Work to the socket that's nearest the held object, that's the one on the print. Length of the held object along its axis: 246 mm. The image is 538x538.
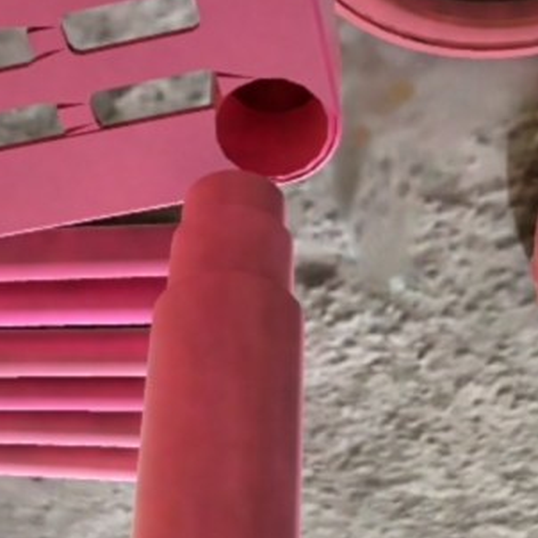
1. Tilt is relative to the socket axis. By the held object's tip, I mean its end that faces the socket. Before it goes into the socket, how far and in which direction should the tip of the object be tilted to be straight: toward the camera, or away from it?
9.8° away from the camera
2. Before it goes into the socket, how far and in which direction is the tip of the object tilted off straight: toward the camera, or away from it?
9.8° toward the camera
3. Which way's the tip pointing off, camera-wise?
Toward the camera.
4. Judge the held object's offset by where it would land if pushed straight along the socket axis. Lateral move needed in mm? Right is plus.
5.8 mm
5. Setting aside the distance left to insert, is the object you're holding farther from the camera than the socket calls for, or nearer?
Nearer
